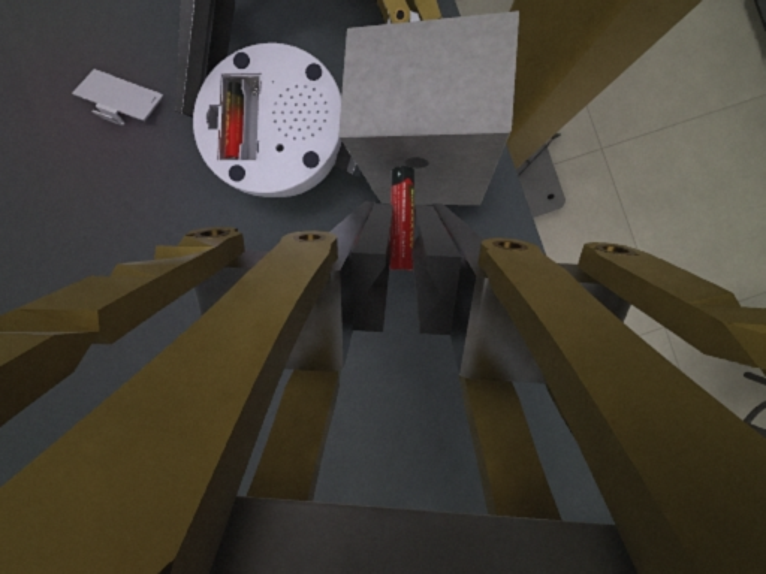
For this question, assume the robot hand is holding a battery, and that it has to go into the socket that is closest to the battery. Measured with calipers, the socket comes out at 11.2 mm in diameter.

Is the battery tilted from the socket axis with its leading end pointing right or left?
Left

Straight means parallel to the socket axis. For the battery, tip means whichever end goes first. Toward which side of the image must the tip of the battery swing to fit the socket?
Right

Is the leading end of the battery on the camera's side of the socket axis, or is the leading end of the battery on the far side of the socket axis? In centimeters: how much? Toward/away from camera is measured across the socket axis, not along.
0.8 cm to the camera's side

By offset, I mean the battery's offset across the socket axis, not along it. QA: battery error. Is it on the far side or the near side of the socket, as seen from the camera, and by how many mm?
Near side, 8 mm

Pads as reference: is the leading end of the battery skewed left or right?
Left

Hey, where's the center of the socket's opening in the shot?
(416,162)

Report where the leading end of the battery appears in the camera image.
(402,167)

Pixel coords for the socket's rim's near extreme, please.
(417,157)

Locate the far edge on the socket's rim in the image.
(415,168)

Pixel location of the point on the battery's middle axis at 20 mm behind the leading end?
(402,214)

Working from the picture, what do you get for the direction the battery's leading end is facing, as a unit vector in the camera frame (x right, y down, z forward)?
[0.01, -1.00, -0.02]

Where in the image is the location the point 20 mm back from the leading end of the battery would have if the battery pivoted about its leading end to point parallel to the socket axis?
(399,213)

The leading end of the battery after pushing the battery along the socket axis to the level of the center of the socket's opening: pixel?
(403,154)

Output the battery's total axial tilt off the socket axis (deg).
4
